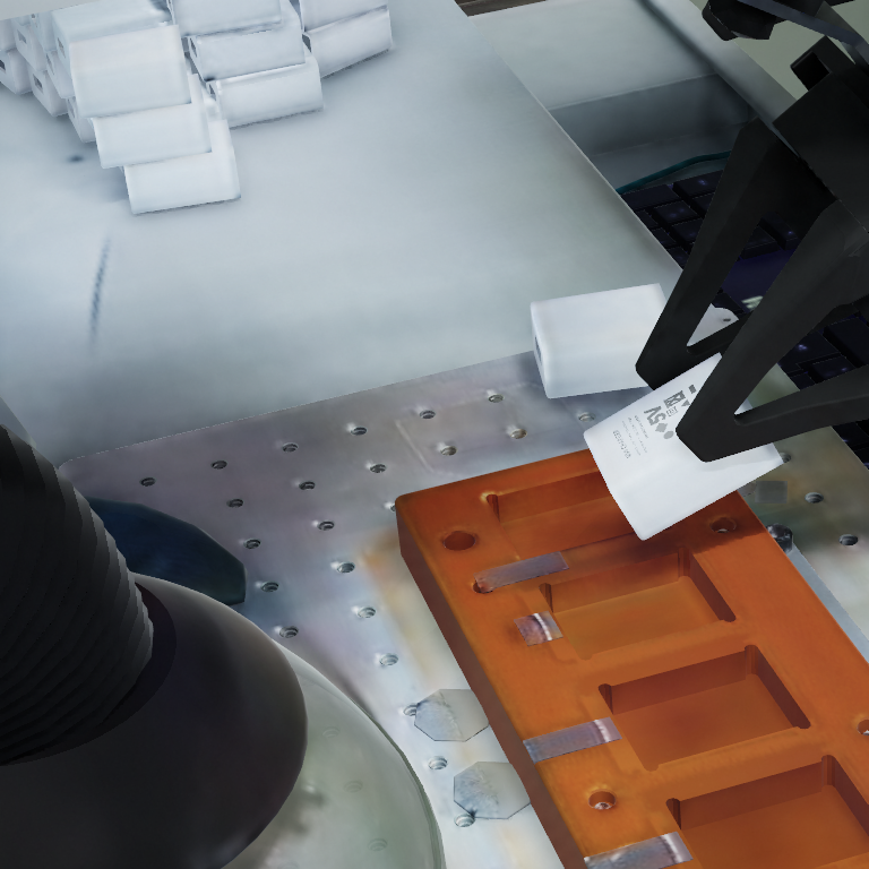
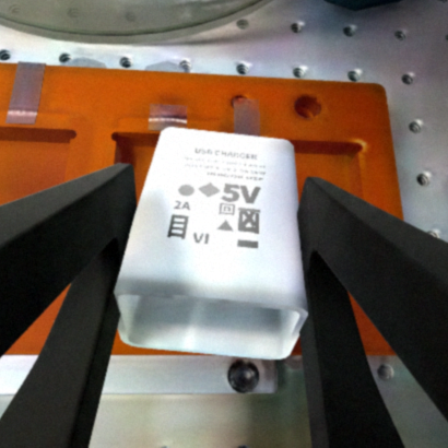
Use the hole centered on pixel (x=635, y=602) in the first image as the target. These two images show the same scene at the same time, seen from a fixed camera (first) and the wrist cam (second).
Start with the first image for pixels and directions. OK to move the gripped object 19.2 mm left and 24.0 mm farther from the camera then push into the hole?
No. That move goes the wrong way. Tilt the gripped object's upper end 22° right and 8° farther from the camera, pivoting on its lower end. Roll it 5° counterclockwise, as seen from its upper end. Move the gripped object 19.2 mm left and 24.0 mm closer to the camera. Then guide it straight in.
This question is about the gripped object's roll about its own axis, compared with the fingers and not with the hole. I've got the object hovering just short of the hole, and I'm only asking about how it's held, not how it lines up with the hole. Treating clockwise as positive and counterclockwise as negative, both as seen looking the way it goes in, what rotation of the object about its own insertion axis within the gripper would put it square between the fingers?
-2°
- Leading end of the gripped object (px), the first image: (697, 473)
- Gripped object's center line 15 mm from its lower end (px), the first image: (676, 438)
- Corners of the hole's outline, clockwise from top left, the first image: (536, 585), (687, 546), (739, 619), (580, 661)
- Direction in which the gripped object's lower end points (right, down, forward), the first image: [0.46, 0.68, 0.57]
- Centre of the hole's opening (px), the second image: (164, 197)
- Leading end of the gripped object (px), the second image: (215, 261)
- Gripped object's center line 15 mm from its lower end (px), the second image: (218, 223)
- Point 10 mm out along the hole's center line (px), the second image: (161, 186)
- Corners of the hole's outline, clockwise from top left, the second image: (111, 130), (223, 136), (221, 270), (96, 267)
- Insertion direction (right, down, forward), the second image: [-0.09, 0.31, 0.95]
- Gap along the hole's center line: 27.2 mm
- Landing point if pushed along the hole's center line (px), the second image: (211, 278)
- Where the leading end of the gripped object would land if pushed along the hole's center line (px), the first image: (699, 550)
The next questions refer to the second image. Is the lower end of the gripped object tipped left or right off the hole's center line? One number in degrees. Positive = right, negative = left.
-1
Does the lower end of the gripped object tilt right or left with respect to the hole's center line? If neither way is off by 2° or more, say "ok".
ok
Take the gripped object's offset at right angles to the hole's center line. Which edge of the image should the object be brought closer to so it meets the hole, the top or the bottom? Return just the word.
top
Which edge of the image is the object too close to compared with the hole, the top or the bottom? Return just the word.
bottom
